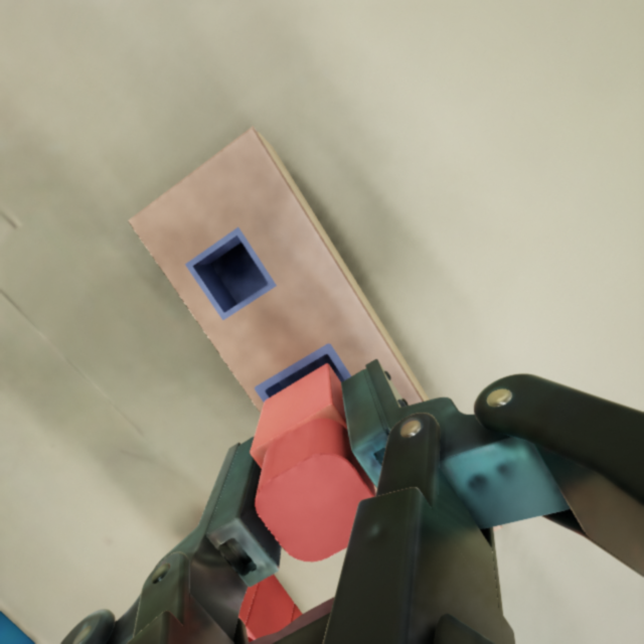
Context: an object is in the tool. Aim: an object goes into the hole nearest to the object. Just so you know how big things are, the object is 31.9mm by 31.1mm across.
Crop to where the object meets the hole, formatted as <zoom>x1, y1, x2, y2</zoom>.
<zoom>200, 330, 420, 550</zoom>
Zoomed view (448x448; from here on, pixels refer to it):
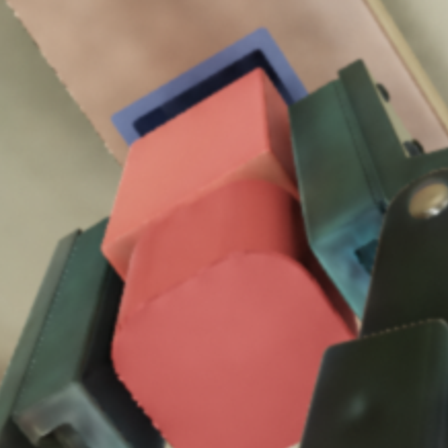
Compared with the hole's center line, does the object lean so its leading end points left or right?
left
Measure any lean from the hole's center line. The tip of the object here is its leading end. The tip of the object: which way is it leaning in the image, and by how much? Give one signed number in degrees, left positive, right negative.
7°
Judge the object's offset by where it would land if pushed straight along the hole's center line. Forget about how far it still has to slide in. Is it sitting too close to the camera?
No
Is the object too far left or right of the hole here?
right
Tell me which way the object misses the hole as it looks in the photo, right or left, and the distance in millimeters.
Right, 1 millimeter
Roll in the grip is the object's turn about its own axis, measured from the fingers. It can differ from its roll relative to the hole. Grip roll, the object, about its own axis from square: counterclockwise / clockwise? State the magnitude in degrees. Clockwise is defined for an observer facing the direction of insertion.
clockwise, 1 deg
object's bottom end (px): [237, 167]
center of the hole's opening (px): [236, 150]
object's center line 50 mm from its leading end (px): [239, 324]
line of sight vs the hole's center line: 25 deg
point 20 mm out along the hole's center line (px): [224, 194]
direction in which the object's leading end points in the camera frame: [-0.02, -0.22, 0.98]
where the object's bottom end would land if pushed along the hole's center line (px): [239, 157]
